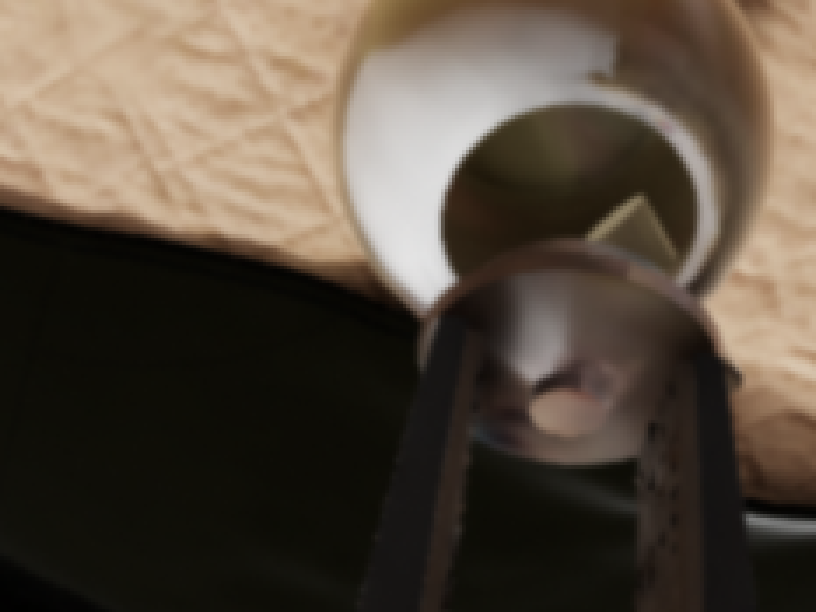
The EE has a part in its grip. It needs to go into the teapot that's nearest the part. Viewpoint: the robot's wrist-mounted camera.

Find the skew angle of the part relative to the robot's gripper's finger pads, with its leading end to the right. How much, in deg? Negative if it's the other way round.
0
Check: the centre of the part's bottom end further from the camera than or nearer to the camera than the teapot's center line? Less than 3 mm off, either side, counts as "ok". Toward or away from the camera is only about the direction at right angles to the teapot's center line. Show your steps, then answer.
Leading end at (573, 324), teapot at (571, 226)
Gap along the axis ≈ 4.6 mm
Pushed straight in, it lands at (570, 308)
Its miss has a component of 80.3 px further from the camera
Scale that way ≈ 5.5 px/mm
Offset = 80.3 / 5.5 = 14.6 mm
Answer: further
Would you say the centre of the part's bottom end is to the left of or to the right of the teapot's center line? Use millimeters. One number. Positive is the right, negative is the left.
-2.4
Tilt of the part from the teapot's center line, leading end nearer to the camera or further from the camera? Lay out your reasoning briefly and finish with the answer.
Leading end at (573, 324)
10 mm back along its center line: (570, 373)
If it were straight, that would be at (579, 362)
The difference has a component of 10.2 px further from the camera
At about 5.38 px/mm, that's 10.2 / 5.38 = 1.9 mm
Its rear end leans asin(1.9 / 10) = 11° that way, so its leading end points nearer to the camera
Answer: nearer
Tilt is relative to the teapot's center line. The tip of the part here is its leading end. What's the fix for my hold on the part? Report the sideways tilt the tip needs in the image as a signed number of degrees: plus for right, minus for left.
-10°
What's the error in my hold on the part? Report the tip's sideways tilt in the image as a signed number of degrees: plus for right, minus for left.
10°
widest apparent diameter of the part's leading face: 226 px
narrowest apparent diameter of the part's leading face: 155 px
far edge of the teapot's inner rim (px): (589, 332)
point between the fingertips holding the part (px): (567, 396)
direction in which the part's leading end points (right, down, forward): [0.04, -0.67, 0.74]
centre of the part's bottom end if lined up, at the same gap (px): (574, 241)
